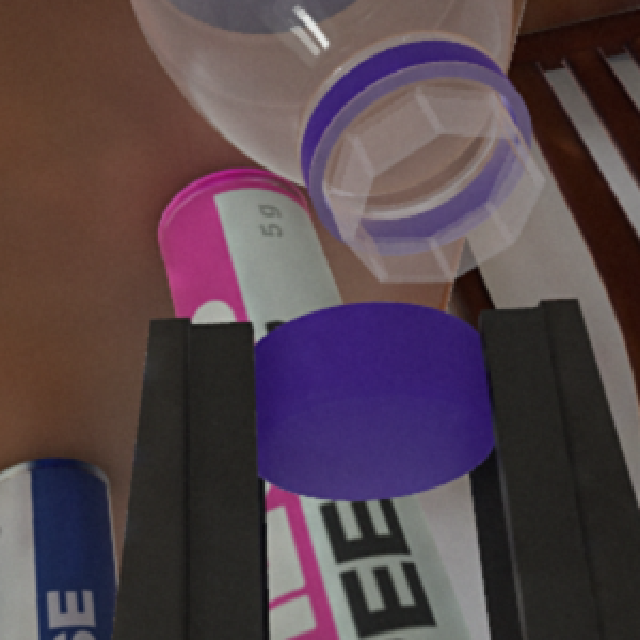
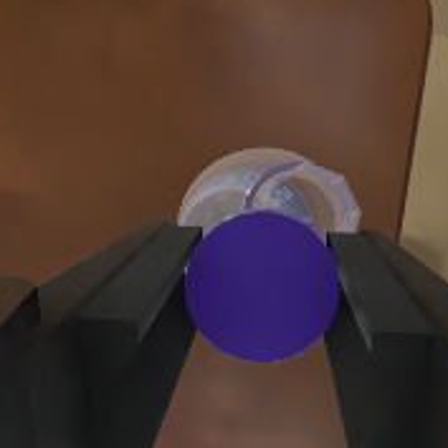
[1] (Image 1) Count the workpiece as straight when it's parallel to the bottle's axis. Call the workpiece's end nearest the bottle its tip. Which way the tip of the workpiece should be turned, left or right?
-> It should be turned to the left.
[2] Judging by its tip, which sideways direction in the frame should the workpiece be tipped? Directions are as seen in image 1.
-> Left
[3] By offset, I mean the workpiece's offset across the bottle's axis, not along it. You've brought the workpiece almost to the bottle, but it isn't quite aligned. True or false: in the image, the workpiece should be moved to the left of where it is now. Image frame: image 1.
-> False
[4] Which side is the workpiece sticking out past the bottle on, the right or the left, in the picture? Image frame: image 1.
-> left
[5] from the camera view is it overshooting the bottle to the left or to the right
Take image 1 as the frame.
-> to the left
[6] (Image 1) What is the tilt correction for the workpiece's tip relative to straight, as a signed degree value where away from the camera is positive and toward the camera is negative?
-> +4°
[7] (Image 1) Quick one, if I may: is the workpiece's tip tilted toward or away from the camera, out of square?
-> Toward
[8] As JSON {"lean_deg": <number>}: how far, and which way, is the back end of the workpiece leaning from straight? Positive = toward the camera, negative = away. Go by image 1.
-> {"lean_deg": -4}
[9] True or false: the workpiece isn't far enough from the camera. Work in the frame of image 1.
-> False
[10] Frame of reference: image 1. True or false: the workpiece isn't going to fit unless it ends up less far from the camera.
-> True
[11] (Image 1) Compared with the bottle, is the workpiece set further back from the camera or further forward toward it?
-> Further back
